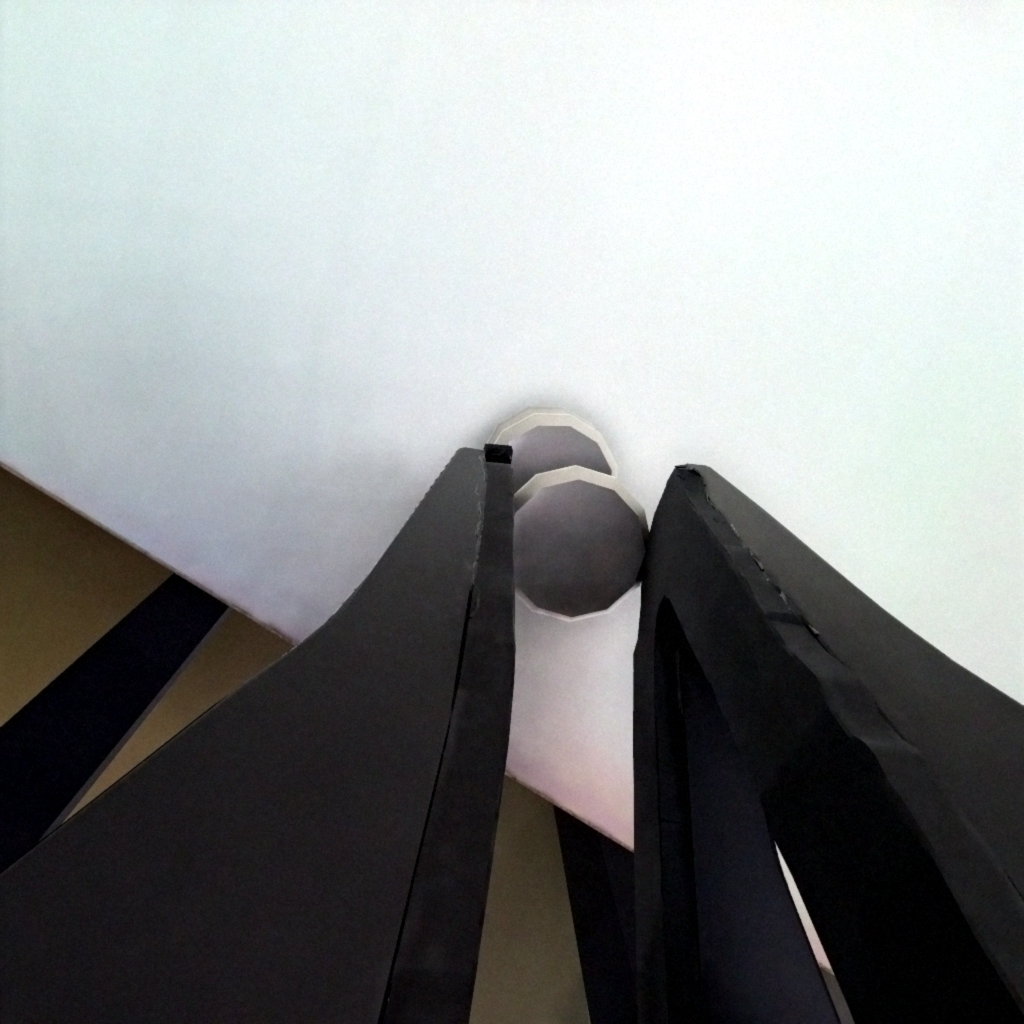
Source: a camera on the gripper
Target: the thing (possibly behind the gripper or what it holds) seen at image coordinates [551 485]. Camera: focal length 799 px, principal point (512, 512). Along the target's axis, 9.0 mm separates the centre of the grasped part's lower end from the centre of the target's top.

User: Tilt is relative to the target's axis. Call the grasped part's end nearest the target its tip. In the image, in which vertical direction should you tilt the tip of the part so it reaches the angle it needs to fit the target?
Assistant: Up

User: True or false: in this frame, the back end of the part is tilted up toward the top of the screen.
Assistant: True

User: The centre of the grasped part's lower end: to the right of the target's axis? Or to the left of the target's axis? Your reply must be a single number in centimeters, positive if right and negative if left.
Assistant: 0.12

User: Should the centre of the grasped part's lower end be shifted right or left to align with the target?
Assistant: left

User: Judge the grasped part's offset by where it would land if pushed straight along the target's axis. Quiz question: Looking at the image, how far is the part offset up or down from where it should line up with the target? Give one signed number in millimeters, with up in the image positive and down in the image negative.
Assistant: -4.0 mm

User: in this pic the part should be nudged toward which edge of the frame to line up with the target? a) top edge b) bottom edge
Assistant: a

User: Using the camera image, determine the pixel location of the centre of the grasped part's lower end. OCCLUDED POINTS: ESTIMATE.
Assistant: (570, 539)

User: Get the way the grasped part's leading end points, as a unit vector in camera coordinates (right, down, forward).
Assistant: [-0.03, -0.18, 0.98]

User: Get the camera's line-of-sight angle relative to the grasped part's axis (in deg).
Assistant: 14 deg

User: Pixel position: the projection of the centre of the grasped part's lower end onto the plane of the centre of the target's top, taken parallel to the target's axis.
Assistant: (561, 518)
